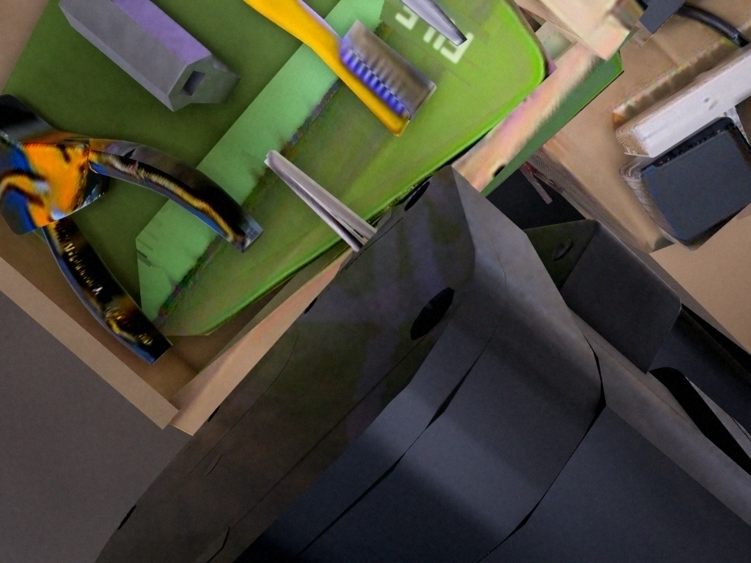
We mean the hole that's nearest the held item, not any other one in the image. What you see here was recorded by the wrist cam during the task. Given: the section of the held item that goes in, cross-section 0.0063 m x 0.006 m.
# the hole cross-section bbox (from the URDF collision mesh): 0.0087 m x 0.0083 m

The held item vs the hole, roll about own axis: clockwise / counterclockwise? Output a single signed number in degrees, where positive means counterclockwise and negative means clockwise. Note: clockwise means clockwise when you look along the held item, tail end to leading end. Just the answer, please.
-4
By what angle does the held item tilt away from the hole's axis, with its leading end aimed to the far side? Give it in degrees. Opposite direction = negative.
-1
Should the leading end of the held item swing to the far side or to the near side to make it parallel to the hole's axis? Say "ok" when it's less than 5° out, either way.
ok
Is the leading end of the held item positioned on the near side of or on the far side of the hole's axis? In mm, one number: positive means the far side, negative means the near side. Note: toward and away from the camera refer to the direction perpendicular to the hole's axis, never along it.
-10
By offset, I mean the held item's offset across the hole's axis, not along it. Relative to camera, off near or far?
Near
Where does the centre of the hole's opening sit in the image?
(192, 83)
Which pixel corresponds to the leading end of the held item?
(268, 155)
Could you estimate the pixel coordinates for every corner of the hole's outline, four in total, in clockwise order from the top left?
(193, 70), (206, 73), (191, 95), (178, 94)
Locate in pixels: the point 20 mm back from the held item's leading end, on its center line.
(320, 199)
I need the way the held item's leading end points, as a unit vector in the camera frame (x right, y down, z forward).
[-0.76, -0.65, -0.05]
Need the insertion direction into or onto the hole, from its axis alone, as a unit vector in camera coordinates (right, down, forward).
[-0.76, -0.64, -0.03]
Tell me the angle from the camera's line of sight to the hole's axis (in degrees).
67
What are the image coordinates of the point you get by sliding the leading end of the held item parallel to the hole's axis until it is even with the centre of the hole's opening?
(178, 78)
